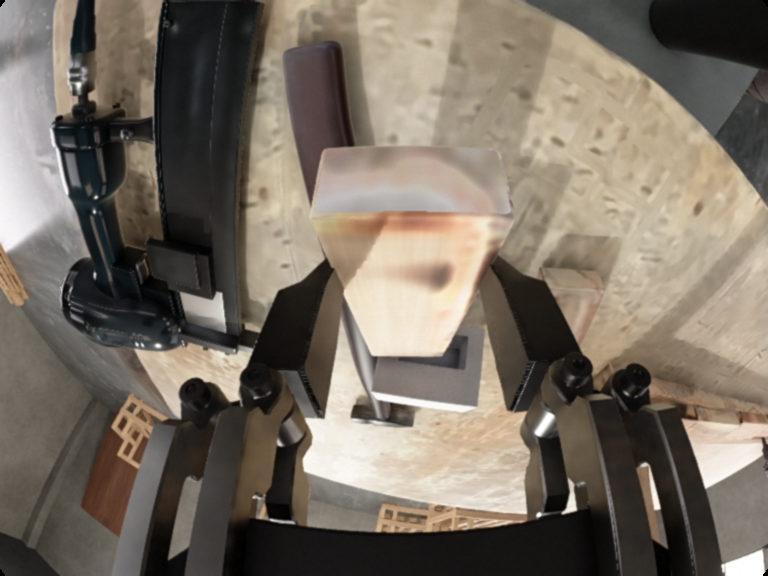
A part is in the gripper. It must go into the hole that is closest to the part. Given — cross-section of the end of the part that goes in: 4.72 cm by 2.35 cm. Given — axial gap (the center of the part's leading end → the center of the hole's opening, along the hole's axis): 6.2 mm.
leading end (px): (407, 339)
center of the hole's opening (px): (432, 348)
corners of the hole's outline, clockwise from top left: (401, 326), (468, 336), (465, 370), (395, 360)
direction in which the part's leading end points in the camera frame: [0.06, 0.39, 0.92]
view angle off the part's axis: 14°
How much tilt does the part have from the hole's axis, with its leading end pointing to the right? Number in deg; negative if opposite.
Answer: 0
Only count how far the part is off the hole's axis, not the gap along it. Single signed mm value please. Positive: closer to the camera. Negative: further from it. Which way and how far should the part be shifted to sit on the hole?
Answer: 1
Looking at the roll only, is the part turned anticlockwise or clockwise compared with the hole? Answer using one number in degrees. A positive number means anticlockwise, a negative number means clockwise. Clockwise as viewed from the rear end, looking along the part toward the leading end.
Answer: +9
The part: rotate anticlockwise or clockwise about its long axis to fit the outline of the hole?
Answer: clockwise
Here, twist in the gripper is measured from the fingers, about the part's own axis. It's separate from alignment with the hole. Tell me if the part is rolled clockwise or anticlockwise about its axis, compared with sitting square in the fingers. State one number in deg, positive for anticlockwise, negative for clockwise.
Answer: -2
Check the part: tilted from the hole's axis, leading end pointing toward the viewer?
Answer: no
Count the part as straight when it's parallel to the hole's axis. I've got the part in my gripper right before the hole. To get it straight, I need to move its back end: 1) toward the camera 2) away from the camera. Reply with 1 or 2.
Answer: 2
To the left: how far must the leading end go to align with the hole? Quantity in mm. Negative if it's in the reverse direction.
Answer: -18
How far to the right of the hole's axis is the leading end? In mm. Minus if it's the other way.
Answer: -18
